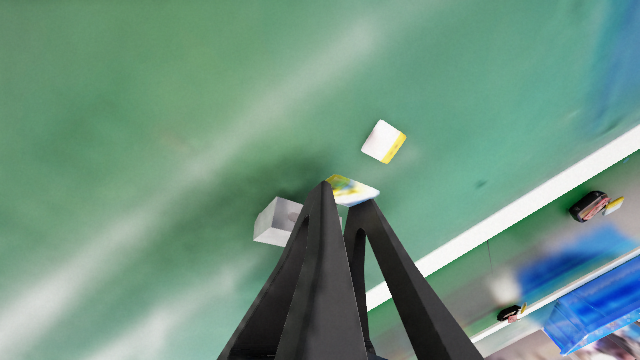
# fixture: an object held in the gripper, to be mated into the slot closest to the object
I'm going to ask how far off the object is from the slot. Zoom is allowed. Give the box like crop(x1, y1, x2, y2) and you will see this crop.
crop(280, 150, 390, 260)
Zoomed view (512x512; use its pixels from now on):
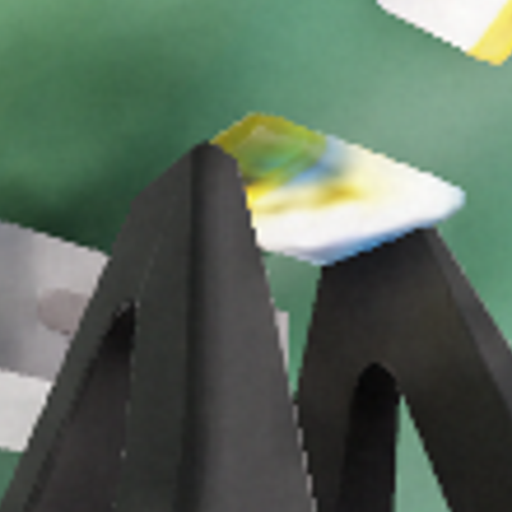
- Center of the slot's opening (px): (134, 331)
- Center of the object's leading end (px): (237, 229)
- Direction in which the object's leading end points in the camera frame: [-0.49, 0.37, 0.79]
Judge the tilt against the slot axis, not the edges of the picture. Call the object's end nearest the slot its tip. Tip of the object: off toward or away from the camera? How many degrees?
Away, 5°
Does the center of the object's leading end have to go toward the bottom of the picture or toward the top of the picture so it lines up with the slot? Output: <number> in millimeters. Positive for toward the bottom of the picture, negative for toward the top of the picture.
3.8
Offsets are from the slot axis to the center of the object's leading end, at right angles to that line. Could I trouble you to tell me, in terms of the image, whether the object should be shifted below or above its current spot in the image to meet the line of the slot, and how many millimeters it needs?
Below, 3.8 mm
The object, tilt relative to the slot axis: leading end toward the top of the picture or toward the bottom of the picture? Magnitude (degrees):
3 deg up
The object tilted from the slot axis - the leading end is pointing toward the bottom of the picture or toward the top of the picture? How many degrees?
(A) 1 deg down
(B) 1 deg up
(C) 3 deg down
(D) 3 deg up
D
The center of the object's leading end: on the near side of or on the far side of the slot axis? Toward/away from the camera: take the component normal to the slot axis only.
Far side
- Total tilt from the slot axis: 6 deg
